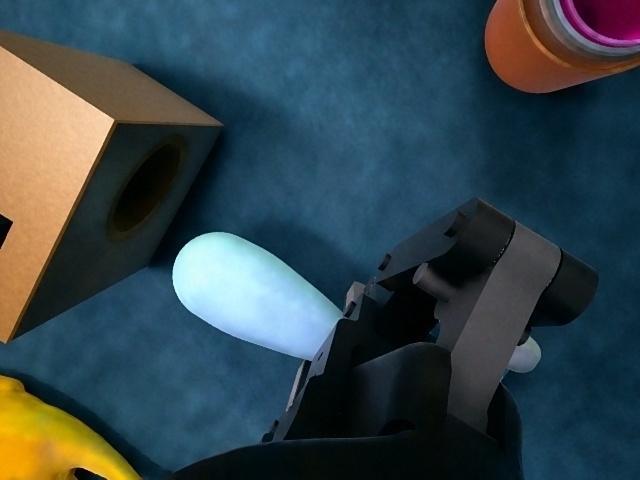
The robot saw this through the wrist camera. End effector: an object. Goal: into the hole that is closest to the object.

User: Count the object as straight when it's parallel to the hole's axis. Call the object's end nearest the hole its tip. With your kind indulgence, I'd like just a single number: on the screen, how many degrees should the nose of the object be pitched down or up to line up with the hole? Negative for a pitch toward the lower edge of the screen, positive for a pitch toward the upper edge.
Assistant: +4°

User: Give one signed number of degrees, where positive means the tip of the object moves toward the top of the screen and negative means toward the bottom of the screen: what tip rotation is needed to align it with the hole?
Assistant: 4

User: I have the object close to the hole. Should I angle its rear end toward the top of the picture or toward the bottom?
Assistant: Bottom

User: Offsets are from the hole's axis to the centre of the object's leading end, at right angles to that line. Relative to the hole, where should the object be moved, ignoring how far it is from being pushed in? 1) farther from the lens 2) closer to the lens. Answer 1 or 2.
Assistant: 2

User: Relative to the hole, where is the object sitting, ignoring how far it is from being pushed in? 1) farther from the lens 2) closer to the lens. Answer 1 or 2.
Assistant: 1

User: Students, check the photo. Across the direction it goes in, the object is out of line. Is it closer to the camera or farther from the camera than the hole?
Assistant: Farther

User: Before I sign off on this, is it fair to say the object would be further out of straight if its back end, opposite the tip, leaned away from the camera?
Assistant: Yes

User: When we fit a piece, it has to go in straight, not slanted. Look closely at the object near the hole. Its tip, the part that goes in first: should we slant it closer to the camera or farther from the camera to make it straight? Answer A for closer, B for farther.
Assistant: B

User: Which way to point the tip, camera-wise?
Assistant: Away from the camera.

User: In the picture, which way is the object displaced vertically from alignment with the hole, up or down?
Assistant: Down

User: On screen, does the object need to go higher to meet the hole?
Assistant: Yes

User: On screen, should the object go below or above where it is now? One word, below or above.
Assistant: above
